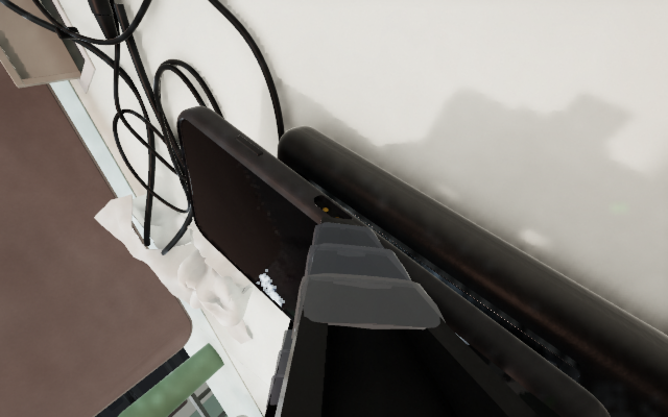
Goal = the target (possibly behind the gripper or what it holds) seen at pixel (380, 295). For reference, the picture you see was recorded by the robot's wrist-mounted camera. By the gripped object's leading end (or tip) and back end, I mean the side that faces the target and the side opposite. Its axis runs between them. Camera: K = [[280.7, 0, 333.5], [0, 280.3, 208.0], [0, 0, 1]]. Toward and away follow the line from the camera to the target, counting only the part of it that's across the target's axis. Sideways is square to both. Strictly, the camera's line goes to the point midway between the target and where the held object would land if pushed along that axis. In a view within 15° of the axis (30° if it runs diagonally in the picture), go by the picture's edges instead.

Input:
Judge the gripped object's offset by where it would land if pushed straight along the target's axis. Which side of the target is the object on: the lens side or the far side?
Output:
the lens side

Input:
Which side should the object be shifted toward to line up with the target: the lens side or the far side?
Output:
the far side

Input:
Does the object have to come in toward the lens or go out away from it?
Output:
out

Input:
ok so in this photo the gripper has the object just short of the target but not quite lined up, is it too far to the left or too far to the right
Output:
too far to the left

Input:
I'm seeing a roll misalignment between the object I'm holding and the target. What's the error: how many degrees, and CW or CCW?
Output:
6° CW

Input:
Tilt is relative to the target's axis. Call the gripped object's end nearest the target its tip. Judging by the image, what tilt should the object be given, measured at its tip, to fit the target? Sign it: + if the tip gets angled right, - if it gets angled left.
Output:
3°

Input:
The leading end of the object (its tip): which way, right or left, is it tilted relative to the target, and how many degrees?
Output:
Left, 3°
